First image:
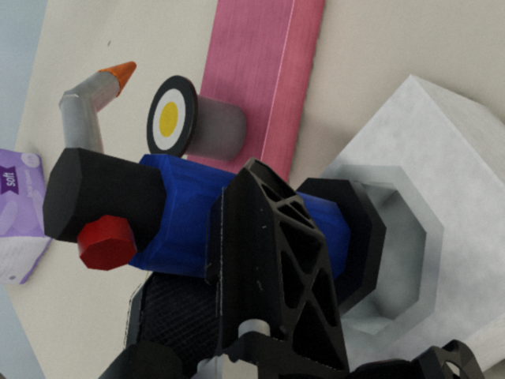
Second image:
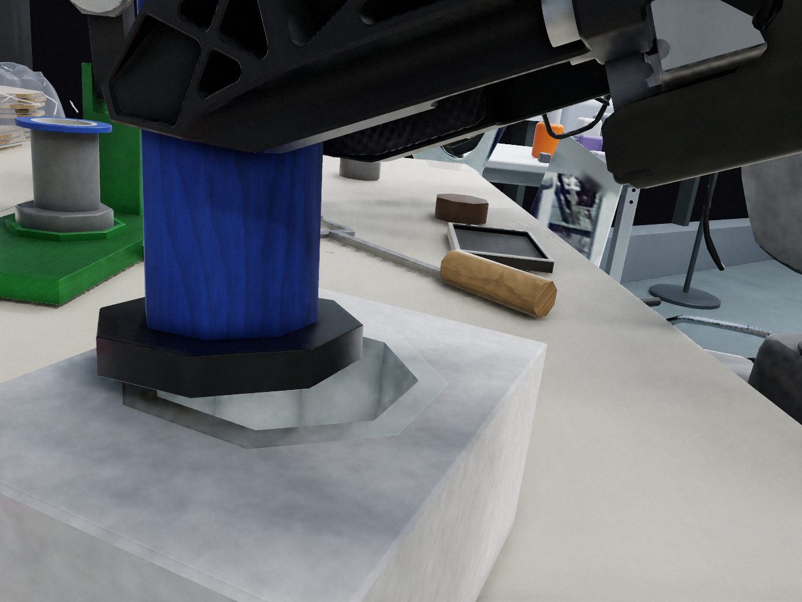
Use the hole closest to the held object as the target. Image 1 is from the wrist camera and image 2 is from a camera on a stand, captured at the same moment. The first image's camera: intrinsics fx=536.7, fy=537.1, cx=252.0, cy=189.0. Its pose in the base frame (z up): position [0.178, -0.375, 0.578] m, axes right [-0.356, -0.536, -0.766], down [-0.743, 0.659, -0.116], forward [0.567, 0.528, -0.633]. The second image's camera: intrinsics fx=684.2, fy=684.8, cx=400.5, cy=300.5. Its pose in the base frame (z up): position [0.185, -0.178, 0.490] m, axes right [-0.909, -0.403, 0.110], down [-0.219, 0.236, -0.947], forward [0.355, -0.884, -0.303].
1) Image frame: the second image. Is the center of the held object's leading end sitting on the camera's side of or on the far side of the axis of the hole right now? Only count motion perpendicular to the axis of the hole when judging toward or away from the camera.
Camera's side

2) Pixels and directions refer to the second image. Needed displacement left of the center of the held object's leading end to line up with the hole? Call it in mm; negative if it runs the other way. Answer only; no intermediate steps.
-10.5

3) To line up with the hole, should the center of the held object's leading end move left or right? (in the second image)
Right

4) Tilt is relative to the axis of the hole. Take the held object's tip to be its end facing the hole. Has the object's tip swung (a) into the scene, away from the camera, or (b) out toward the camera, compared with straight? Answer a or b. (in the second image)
b

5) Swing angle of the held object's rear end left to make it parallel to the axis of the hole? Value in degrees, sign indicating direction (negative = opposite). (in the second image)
-2

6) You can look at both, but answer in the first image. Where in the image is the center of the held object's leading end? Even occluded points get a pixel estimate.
(328, 247)

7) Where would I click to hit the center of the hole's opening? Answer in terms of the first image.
(358, 253)

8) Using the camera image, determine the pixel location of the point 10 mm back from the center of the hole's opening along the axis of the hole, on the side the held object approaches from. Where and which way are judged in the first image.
(338, 252)

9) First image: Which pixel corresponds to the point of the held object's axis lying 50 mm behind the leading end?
(210, 223)

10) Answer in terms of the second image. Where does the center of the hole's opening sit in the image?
(286, 365)

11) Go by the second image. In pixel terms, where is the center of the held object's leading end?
(231, 351)

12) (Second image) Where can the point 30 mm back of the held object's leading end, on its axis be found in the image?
(231, 192)

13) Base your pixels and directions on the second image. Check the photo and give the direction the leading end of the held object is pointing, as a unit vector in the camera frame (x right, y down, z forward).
[-0.06, 0.97, 0.23]

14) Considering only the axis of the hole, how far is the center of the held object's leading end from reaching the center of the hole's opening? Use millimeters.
3.4 mm

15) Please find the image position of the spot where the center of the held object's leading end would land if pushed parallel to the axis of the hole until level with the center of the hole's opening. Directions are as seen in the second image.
(230, 367)

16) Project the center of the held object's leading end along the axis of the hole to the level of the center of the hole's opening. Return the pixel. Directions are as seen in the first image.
(334, 248)
